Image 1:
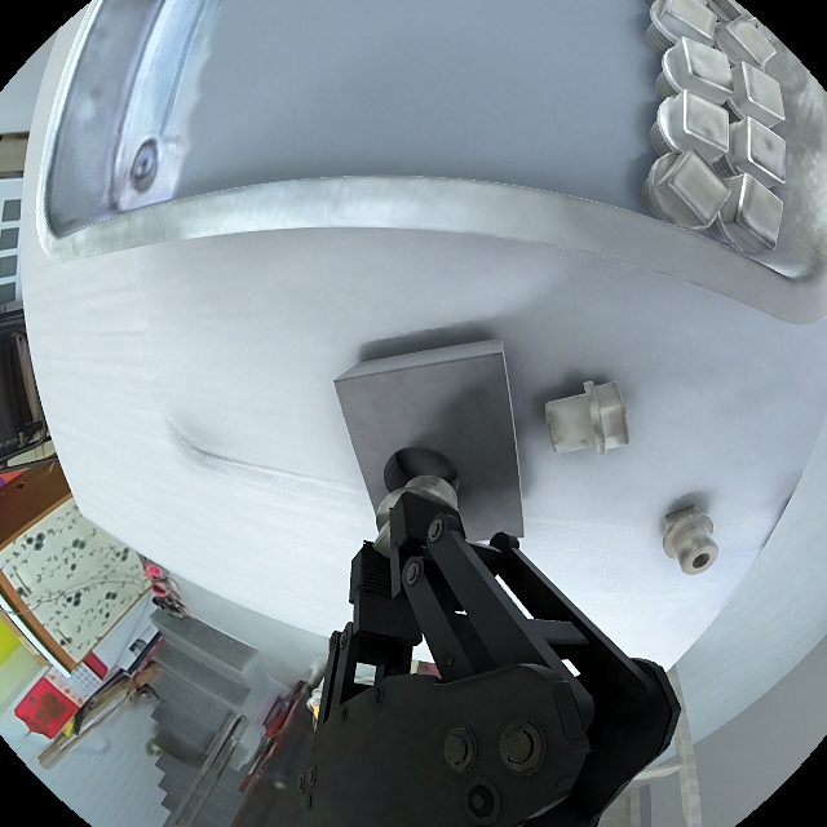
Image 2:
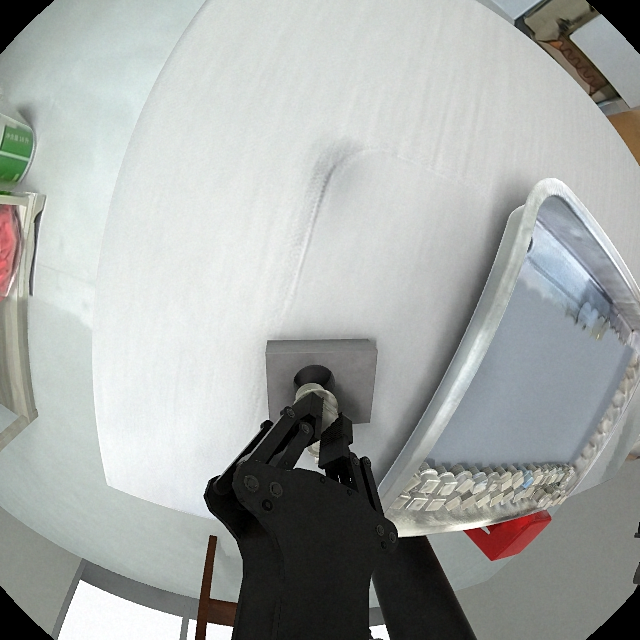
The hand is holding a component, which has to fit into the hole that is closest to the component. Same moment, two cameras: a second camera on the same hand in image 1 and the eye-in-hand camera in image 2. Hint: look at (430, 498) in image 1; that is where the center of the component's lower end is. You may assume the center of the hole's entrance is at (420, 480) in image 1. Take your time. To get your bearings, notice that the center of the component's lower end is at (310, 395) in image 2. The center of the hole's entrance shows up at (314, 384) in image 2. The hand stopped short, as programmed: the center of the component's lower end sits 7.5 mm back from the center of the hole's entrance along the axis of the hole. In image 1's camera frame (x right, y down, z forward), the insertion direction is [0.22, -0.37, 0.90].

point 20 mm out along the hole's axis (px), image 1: (407, 513)
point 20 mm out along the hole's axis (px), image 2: (317, 399)
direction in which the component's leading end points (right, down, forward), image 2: [-0.20, -0.25, 0.95]
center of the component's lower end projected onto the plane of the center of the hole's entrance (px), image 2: (309, 390)
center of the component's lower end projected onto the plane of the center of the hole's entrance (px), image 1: (433, 486)

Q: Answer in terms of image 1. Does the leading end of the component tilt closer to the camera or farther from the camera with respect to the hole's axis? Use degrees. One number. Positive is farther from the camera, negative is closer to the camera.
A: +4

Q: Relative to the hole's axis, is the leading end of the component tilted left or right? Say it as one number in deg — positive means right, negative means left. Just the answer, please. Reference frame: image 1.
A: +2
